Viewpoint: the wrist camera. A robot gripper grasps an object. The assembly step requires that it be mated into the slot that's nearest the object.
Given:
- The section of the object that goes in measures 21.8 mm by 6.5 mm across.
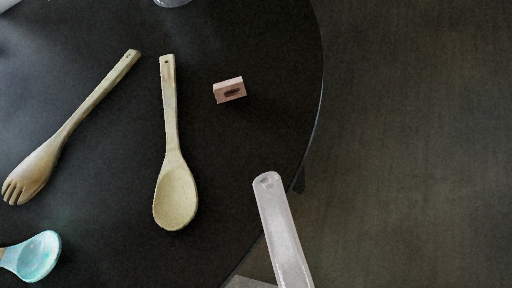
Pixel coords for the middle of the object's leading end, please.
(264, 175)
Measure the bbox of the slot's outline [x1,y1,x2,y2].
[223, 87, 241, 97]
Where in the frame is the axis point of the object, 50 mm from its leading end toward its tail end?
(276, 214)
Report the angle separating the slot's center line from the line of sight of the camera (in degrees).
16°
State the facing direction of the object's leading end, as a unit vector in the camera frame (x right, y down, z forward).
[-0.12, -0.43, 0.90]
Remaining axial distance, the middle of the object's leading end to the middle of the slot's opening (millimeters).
Hard to tell from this far: probably 223 to 274 mm. A closer look would settle it.
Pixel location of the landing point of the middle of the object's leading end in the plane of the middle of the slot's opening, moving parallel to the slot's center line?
(241, 90)
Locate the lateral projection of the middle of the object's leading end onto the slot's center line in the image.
(248, 180)
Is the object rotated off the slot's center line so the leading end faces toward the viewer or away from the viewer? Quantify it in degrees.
Toward, 1°
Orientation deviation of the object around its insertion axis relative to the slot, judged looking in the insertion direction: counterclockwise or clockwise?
counterclockwise
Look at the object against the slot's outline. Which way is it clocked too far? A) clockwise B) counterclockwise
B
